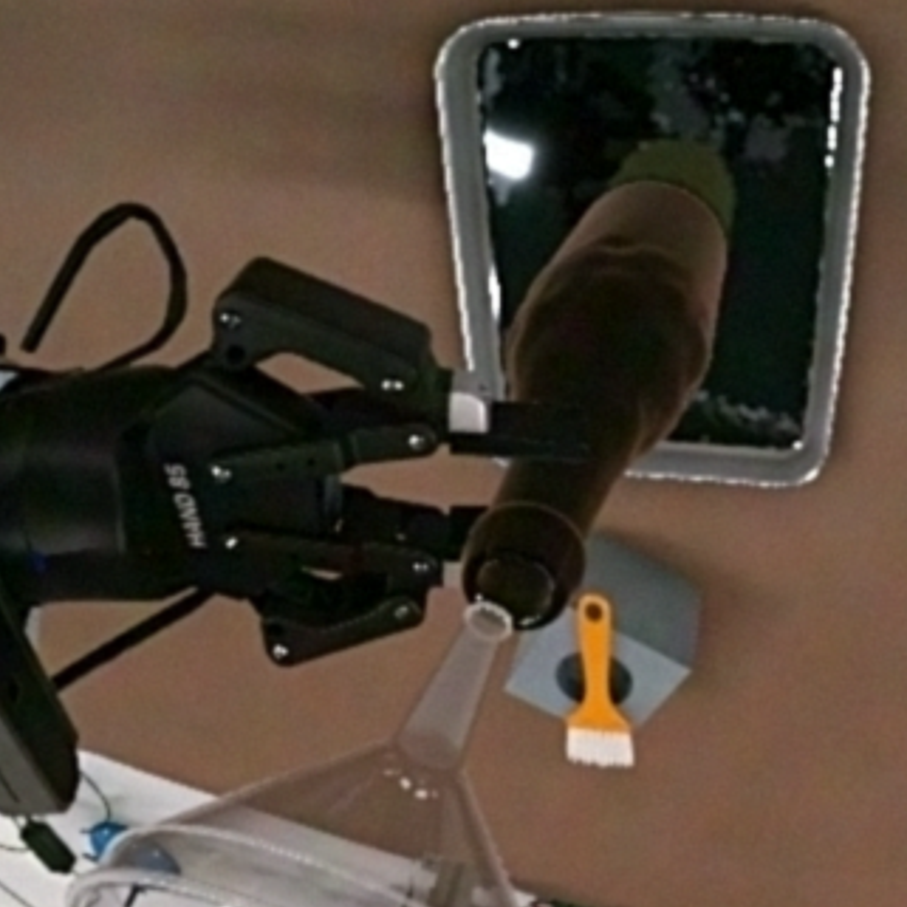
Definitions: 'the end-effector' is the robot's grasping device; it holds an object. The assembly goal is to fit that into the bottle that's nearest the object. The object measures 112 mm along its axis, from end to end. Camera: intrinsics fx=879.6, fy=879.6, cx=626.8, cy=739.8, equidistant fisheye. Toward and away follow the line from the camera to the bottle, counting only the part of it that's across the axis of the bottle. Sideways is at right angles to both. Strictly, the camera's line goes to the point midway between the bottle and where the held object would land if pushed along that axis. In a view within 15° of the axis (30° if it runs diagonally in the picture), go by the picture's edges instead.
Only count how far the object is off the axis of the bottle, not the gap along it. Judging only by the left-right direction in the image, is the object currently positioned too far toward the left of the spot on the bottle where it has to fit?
Yes
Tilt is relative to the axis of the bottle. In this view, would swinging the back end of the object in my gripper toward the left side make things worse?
Yes
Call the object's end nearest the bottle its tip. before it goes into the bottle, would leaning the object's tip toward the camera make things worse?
yes
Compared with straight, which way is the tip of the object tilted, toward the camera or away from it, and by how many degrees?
Toward the camera, 2°
